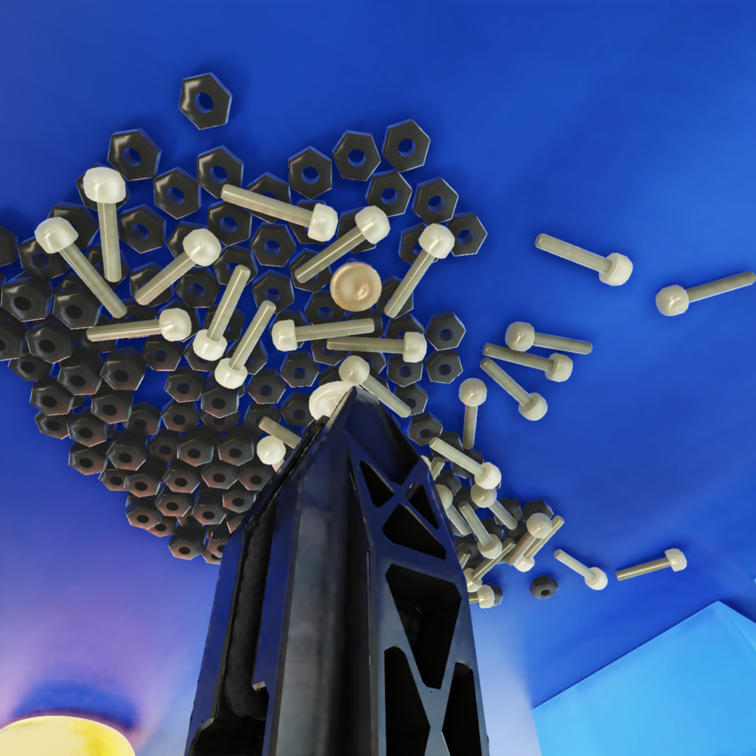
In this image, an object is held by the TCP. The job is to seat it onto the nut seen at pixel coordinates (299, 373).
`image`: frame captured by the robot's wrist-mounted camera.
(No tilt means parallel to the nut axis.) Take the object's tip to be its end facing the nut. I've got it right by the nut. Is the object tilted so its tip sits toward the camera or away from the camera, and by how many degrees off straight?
Tip toward the camera, 13.7°

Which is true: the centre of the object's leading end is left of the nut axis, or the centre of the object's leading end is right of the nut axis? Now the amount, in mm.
Right, 8.2 mm

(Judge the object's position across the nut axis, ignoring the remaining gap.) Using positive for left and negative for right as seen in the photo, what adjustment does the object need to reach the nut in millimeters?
+8.2 mm

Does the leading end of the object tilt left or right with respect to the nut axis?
Left

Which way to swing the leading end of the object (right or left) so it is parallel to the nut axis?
Right
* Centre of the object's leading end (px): (338, 400)
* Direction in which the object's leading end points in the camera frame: [-0.14, -0.73, 0.67]
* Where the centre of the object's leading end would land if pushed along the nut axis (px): (337, 372)
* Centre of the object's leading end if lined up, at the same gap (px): (296, 401)
